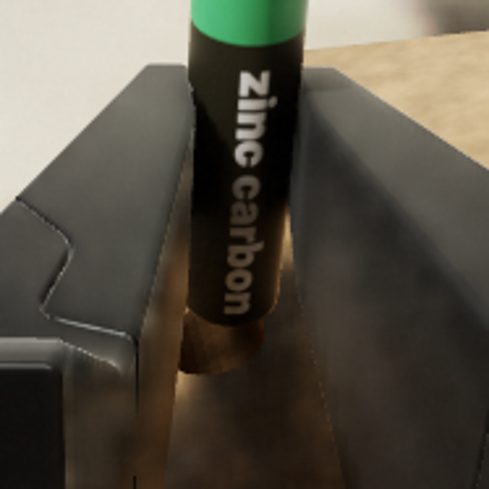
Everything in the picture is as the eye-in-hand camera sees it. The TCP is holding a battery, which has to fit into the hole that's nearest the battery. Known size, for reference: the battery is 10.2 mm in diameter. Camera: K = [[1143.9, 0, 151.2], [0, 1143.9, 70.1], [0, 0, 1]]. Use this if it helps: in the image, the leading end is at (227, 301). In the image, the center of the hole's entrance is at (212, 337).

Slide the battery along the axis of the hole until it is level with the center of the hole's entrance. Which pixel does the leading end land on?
(233, 323)
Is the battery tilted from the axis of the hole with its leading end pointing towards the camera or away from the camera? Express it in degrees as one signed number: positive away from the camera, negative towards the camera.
9
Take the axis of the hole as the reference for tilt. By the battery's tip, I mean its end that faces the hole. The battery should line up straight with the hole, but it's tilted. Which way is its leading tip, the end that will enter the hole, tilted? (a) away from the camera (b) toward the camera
a
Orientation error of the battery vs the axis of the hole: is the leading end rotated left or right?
left
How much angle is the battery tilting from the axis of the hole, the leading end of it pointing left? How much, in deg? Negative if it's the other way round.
13
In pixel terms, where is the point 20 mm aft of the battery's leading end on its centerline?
(238, 148)
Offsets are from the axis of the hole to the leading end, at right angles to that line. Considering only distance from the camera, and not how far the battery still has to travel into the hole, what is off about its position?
It is too far from the camera
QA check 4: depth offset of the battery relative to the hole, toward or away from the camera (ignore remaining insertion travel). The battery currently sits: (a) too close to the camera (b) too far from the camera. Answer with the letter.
b
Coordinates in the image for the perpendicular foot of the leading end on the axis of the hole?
(206, 314)
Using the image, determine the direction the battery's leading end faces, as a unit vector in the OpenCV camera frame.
[-0.02, 0.83, 0.55]
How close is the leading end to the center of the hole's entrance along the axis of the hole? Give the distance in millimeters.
3 mm
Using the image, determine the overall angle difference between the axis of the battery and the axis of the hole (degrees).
16
